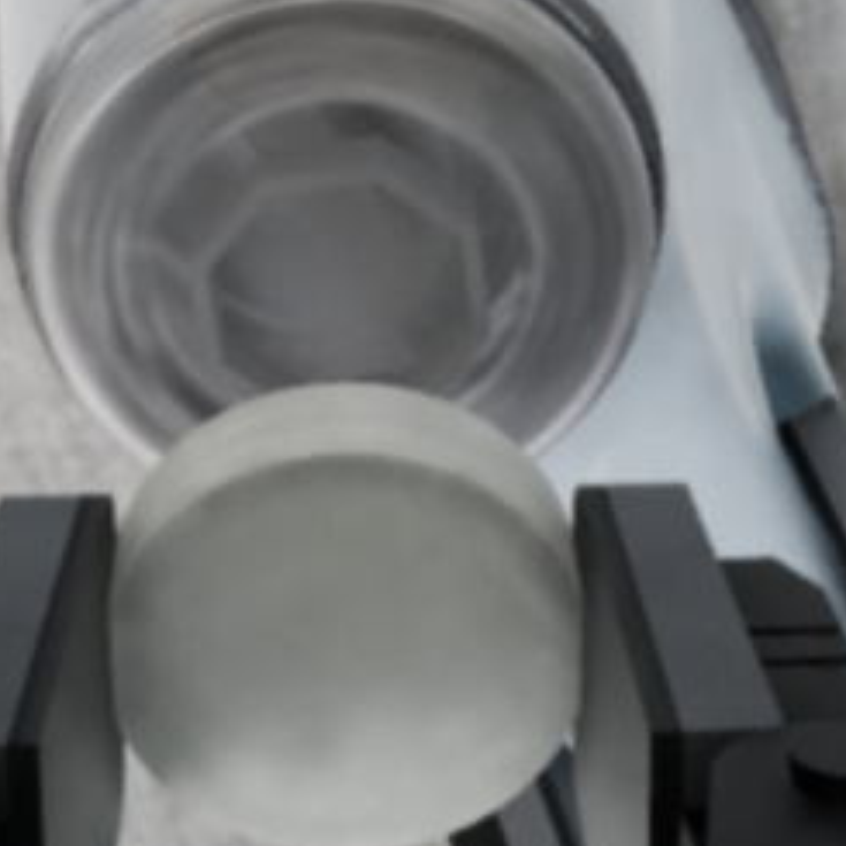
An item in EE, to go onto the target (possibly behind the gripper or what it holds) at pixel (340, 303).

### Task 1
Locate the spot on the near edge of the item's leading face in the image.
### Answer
(338, 382)

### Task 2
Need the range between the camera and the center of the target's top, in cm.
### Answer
20.1 cm

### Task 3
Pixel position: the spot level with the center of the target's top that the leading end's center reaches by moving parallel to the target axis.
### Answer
(335, 284)

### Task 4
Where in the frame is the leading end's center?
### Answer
(345, 586)

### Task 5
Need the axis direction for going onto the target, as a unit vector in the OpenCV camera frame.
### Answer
[-0.03, -0.41, 0.91]

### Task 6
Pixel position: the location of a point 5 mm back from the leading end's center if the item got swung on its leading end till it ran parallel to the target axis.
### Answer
(346, 633)

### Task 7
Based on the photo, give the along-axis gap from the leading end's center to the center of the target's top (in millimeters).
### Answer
41.1 mm
